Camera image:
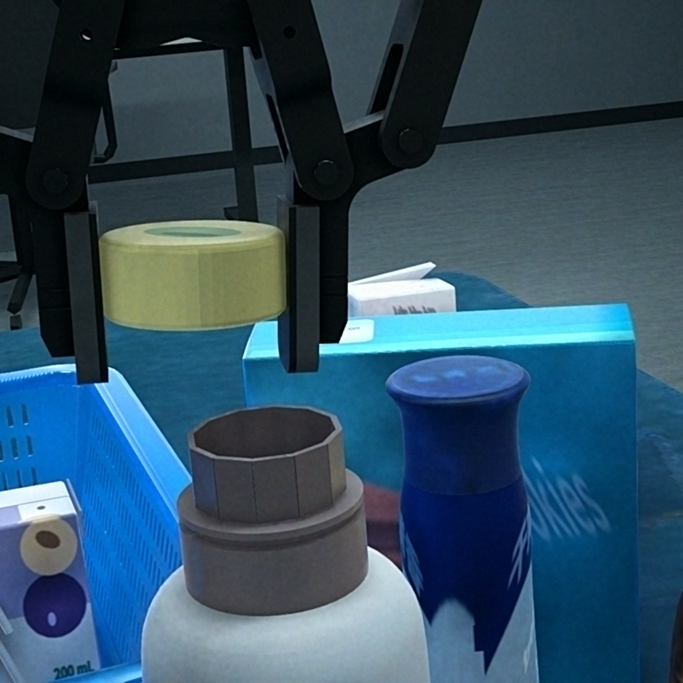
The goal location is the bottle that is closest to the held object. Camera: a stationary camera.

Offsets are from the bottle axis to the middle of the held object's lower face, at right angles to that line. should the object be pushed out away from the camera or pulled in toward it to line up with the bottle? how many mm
pulled in toward the camera, 8.9 mm

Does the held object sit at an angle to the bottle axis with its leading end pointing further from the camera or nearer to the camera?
Nearer

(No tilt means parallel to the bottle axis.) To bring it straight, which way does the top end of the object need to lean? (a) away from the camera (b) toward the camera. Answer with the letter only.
b

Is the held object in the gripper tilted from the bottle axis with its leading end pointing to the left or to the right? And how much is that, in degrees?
Left, 4°

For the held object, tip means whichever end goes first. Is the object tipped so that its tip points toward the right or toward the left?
Its tip points toward the left.

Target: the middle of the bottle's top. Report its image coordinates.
(263, 431)

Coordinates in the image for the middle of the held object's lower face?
(195, 312)

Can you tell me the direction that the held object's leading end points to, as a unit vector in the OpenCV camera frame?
[0.02, 0.98, 0.22]

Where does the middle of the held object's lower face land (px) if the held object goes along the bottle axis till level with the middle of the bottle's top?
(206, 423)

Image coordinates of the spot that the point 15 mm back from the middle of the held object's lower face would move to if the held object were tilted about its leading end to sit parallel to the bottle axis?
(188, 246)
